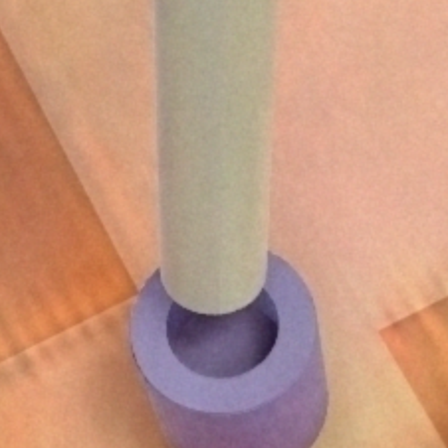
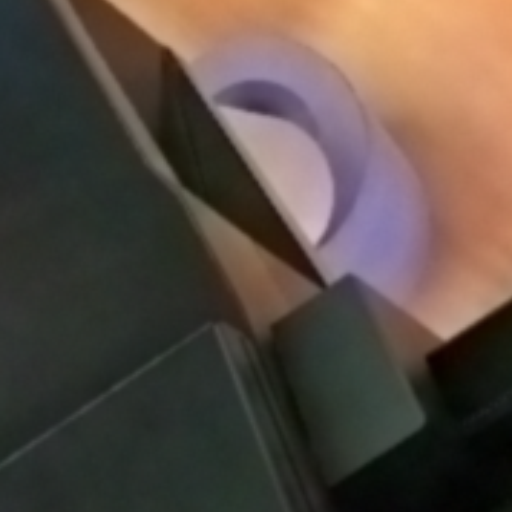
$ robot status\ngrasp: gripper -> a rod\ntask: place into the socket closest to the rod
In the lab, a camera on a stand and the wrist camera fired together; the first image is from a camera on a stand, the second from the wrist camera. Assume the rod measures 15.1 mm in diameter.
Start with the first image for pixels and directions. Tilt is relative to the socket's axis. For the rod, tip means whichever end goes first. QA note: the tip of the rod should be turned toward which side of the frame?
Right
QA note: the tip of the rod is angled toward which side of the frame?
Left
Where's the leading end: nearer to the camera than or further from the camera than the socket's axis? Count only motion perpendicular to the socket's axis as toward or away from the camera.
Further
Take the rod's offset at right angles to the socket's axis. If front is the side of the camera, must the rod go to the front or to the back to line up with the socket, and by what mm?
To the front, 6 mm.
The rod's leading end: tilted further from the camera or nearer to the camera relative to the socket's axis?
Nearer
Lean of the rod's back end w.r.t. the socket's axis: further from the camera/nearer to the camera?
Further
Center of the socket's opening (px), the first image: [222, 325]
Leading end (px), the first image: [213, 273]
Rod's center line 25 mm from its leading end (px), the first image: [213, 162]
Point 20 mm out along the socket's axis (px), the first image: [207, 269]
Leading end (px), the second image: [266, 190]
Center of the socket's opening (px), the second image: [251, 150]
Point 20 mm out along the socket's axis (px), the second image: [195, 92]
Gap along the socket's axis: 4 mm
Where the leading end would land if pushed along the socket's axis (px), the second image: [278, 201]
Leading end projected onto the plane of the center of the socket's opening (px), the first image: [216, 284]
